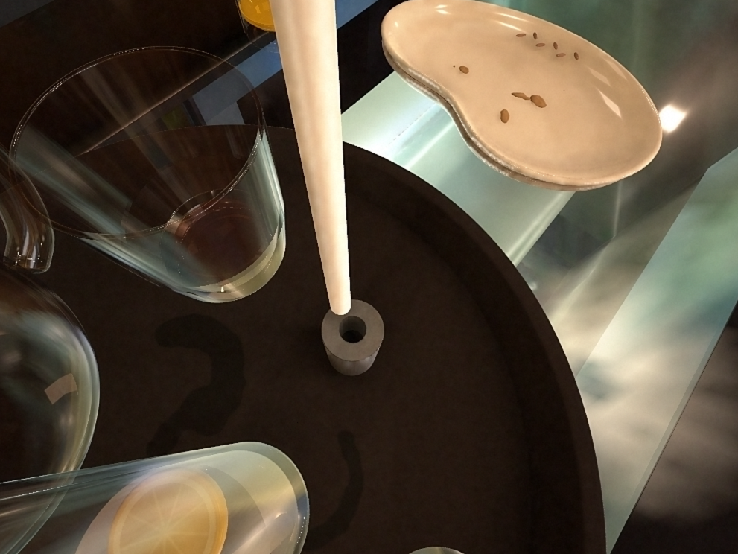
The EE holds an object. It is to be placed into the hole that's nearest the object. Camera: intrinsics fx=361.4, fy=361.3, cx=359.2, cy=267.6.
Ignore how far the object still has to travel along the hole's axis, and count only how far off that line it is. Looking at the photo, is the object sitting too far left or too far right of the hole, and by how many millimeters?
Too far left, 4.8 mm

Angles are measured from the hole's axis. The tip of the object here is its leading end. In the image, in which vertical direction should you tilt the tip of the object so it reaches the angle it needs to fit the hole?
Up

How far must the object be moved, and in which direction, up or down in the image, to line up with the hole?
7.8 mm down

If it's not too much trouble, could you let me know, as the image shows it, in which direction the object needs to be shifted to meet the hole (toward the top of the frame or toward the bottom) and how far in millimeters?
Toward the bottom of the frame, 7.8 mm
